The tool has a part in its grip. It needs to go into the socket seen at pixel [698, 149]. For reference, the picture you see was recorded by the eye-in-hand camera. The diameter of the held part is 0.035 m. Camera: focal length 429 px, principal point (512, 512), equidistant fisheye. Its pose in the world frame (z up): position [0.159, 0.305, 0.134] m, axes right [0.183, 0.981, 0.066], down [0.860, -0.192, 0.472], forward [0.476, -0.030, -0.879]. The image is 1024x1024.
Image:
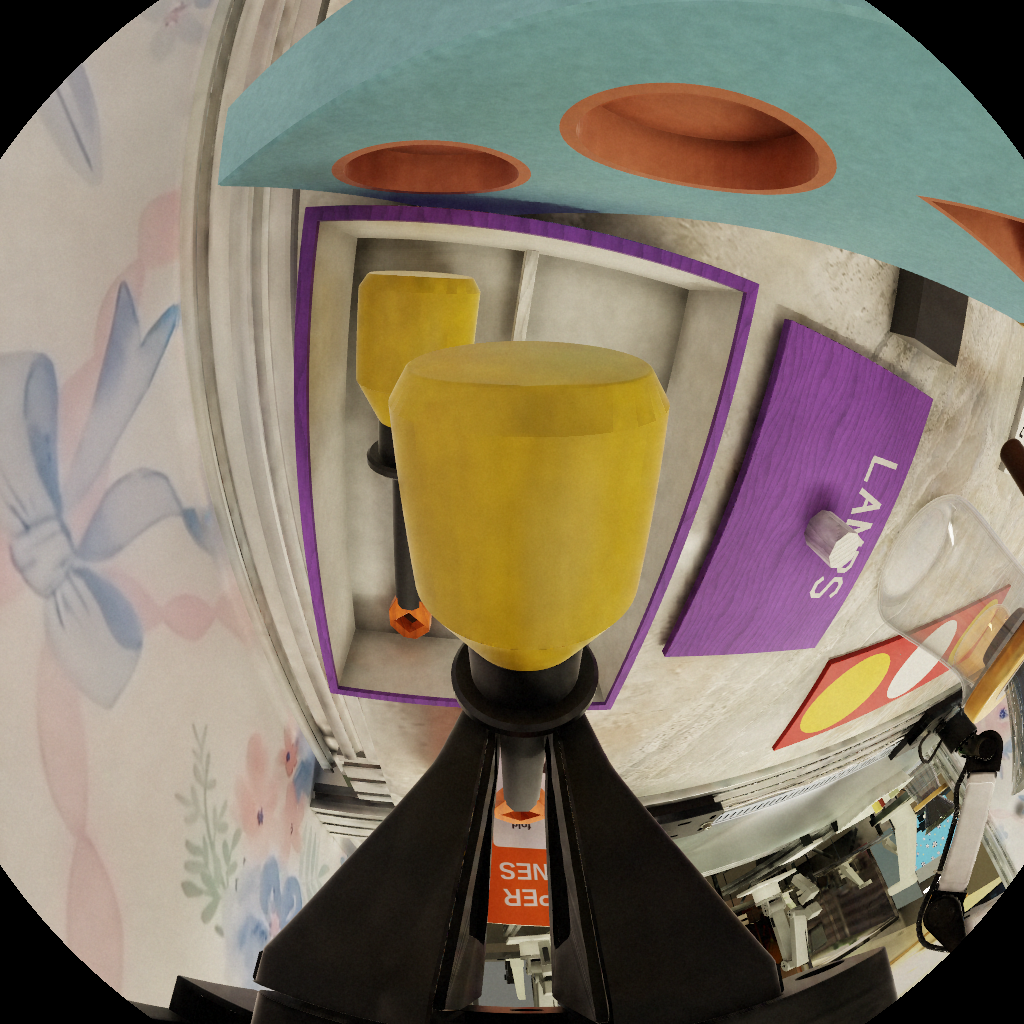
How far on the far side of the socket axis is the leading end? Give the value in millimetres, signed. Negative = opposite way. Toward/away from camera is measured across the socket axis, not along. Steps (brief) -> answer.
Leading end at (529, 357), socket at (698, 149)
Gap along the axis ≈ 36.0 mm
Pushed straight in, it lands at (550, 89)
Its miss has a component of 44.8 px to the near side
Scale that way ≈ 2.82 px/mm
Offset = 44.8 / 2.82 = 15.9 mm
Answer: -15.9

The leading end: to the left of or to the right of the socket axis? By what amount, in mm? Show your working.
Leading end at (529, 357), socket at (698, 149)
Gap along the axis ≈ 36.0 mm
Pushed straight in, it lands at (550, 89)
Its miss has a component of 149.4 px left
Scale that way ≈ 7.43 px/mm
Offset = 149.4 / 7.43 = 20.1 mm
Answer: 20.1 mm left

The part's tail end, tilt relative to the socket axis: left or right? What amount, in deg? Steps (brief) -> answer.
Leading end at (529, 357)
50 mm back along its center line: (525, 642)
If it were straight, that would be at (504, 652)
The difference has a component of 17.5 px right
At about 5.5 px/mm, that's 17.5 / 5.5 = 3.2 mm
Its tail end leans asin(3.2 / 50) = 4° that way, so its leading end points left
Answer: 4° right

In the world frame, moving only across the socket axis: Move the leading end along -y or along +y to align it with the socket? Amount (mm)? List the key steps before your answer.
Move right ≈ 20.1 mm, along [0.24, 0.92, 0.30]
Move to the far side ≈ 15.9 mm, along [0.08, 0.29, -0.95]
y: 20.1 × 0.92 + 15.9 × 0.29 = 23.1 mm
Answer: 23.1 mm +y

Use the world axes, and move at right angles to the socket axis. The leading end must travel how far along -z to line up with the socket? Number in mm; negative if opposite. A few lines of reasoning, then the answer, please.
Move right ≈ 20.1 mm, along [0.24, 0.92, 0.30]
Move to the far side ≈ 15.9 mm, along [0.08, 0.29, -0.95]
z: 20.1 × 0.3 + 15.9 × -0.95 = -9.1 mm
Answer: 9.1

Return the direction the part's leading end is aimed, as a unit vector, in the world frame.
[-0.98, 0.17, 0.05]

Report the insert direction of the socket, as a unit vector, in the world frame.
[-0.97, 0.25, 0.00]

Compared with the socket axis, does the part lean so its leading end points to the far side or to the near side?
Near side

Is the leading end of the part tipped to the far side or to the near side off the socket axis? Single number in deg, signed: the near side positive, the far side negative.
4
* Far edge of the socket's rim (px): (682, 181)
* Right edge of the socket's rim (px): (810, 180)
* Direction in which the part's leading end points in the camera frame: [-0.01, -0.86, -0.51]
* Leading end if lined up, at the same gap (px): (675, 366)
